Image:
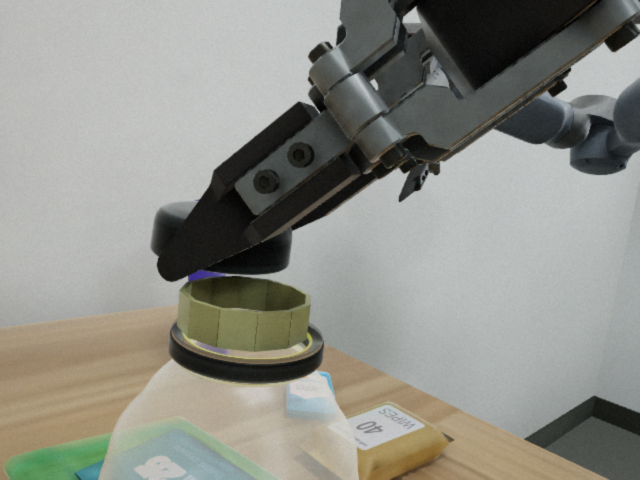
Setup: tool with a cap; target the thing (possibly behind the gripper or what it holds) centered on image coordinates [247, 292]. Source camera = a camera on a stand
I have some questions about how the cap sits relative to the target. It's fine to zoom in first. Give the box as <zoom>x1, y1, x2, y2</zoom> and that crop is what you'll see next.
<zoom>10, 90, 340, 420</zoom>
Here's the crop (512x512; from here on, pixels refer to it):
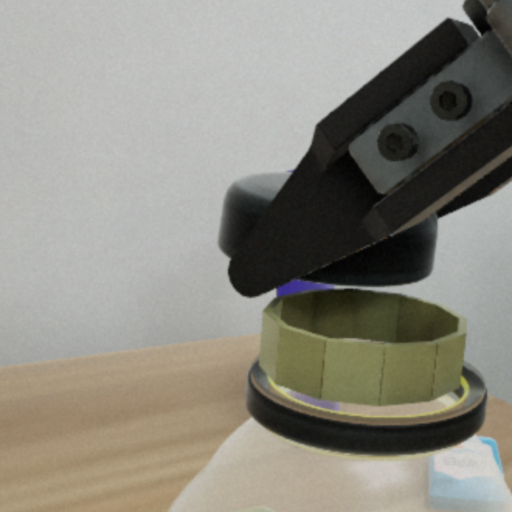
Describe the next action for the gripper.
Tilt the cap's upper end 2.5° left, pivoting on its lower end. Shift the cap 8.4 mm right and 19.5 mm towards the camera. Then guide it straight on.
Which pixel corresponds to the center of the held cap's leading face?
(327, 256)
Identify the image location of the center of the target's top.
(368, 314)
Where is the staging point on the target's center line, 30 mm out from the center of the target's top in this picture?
(385, 141)
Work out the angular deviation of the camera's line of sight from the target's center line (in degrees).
74.3°
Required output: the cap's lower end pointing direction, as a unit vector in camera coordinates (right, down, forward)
[-0.16, 0.97, 0.18]
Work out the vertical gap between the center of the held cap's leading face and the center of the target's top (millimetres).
5.3 mm
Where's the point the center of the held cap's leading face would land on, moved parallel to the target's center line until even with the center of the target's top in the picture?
(324, 283)
